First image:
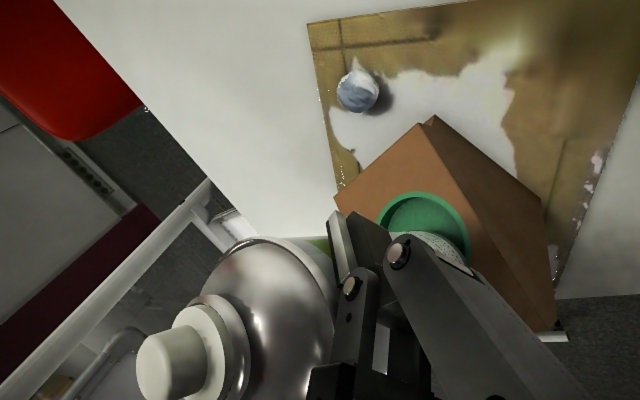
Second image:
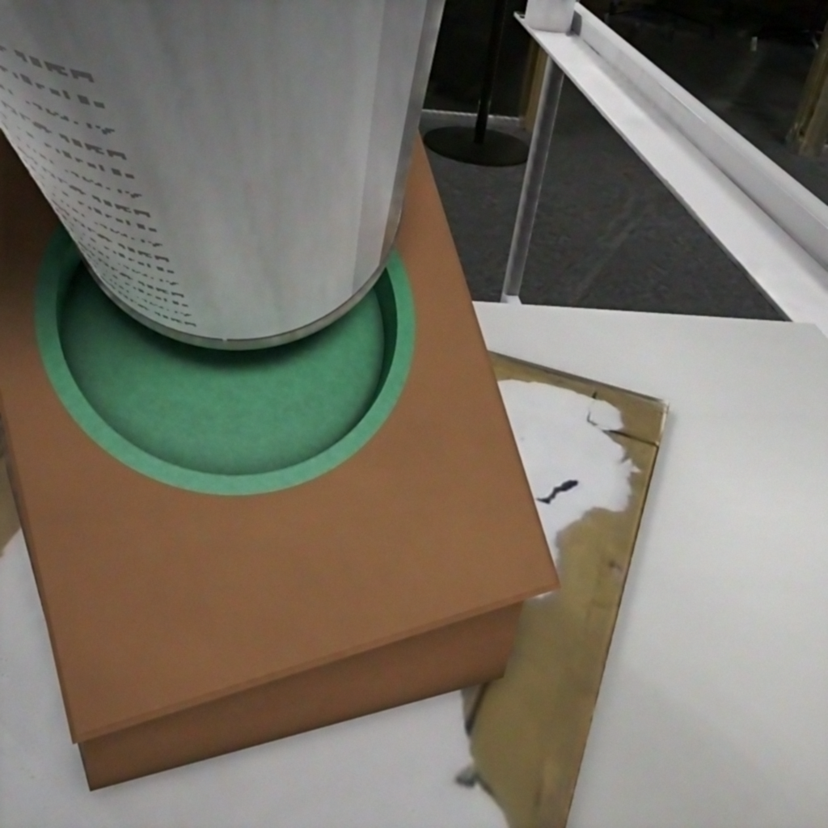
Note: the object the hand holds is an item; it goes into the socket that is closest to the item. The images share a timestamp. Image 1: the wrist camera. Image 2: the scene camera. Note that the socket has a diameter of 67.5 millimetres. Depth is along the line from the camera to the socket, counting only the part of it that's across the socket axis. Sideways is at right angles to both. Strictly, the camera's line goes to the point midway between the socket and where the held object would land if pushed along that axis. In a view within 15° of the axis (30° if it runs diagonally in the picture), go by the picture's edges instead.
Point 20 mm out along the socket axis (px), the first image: (400, 248)
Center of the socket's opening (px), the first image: (416, 245)
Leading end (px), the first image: (420, 279)
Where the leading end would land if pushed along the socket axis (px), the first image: (426, 277)
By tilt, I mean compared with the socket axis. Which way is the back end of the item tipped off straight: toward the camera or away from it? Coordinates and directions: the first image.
The back end is tipped toward the camera.
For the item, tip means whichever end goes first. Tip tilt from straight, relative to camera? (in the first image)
9° away from the camera.
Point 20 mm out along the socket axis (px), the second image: (243, 272)
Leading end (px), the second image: (238, 190)
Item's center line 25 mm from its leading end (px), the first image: (404, 284)
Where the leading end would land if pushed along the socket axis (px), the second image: (235, 207)
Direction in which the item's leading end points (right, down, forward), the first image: [0.61, 0.05, 0.79]
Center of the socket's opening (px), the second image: (235, 310)
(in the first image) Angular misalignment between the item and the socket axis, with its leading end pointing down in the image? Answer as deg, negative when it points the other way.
1
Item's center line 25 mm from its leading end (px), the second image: (226, 125)
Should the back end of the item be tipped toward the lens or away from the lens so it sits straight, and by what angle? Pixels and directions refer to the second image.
Away from the lens, 3°
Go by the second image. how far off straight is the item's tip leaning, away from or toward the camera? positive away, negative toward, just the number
+3°
